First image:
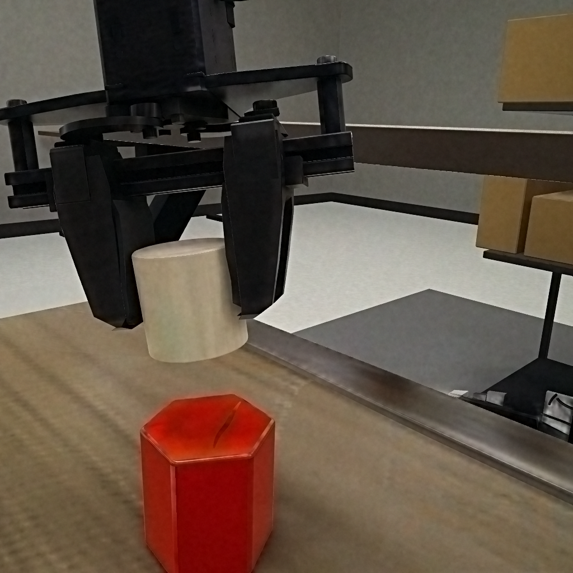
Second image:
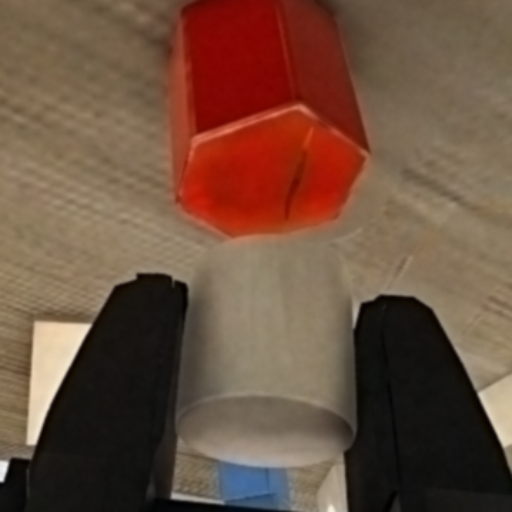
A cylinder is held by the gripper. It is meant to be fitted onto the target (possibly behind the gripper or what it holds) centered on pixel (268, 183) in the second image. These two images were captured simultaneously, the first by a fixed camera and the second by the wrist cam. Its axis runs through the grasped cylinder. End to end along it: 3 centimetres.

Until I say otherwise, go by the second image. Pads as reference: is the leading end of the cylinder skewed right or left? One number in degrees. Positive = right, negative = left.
0

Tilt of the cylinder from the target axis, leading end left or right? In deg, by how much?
Right, 8 deg

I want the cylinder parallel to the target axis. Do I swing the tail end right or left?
Right

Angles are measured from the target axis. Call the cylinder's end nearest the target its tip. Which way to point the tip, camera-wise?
Toward the camera.

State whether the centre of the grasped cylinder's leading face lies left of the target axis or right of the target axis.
Left

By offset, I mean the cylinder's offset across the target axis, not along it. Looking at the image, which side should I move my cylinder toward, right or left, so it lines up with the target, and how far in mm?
Right, 2.5 mm

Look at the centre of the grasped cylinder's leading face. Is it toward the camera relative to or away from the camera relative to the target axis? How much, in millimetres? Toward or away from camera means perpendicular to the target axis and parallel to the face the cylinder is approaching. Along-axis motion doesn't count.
Toward, 2.1 mm

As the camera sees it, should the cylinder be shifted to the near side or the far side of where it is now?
the far side
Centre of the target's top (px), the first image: (208, 423)
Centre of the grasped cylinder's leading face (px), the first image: (199, 344)
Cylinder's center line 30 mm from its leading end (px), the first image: (183, 245)
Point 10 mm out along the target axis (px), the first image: (207, 393)
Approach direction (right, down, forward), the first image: [-0.03, 0.96, 0.28]
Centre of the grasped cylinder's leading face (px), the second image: (269, 282)
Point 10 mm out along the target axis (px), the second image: (274, 222)
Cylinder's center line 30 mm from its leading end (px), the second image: (263, 435)
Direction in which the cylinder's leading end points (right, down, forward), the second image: [0.12, -0.82, 0.56]
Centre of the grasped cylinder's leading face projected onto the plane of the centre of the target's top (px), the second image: (255, 178)
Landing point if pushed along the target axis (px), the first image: (200, 419)
